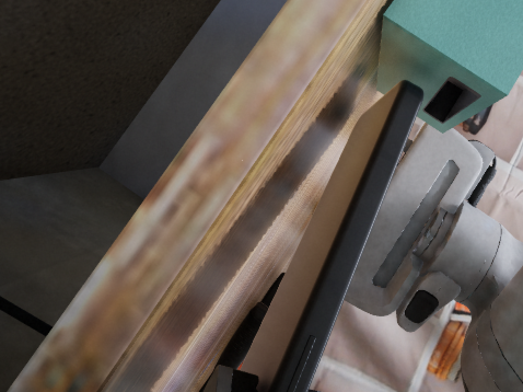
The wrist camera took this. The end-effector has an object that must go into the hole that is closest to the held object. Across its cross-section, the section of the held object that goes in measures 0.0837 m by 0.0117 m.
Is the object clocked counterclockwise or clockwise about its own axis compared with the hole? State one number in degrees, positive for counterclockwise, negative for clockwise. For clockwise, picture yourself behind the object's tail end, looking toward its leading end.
-12
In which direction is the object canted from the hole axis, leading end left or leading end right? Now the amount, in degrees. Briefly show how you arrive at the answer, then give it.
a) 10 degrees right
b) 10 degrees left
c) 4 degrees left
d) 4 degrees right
Leading end at [389, 101]
50 mm back along its center line: [350, 189]
If it were straight, that would be at [335, 182]
The difference has a component of 17.9 px right
At about 2.01 px/mm, that's 17.9 / 2.01 = 8.9 mm
Its tail end leans asin(8.9 / 50) = 10° that way, so its leading end points left
Answer: b
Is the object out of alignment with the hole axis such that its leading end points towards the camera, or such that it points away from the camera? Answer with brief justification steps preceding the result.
If it were straight, the object would be seen about 80° from end-on
It's seen about 67° from end-on
Its tail end leans 80 - 67 = 13° towards the camera, so its leading end points away from the camera
Answer: Away
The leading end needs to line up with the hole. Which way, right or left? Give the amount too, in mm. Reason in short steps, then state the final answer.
Leading end at [389, 101], hole at [445, 104]
Gap along the axis ≈ 15.2 mm
Pushed straight in, it lands at [404, 79]
Its miss has a component of 48.4 px left
Scale that way ≈ 1.84 px/mm
Offset = 48.4 / 1.84 = 26.3 mm
Answer: 26.3 mm right
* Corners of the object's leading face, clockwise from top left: [361, 113], [404, 75], [425, 87], [377, 121]
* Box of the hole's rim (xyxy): [423, 78, 478, 122]
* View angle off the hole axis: 76 degrees
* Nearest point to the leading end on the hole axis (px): [430, 128]
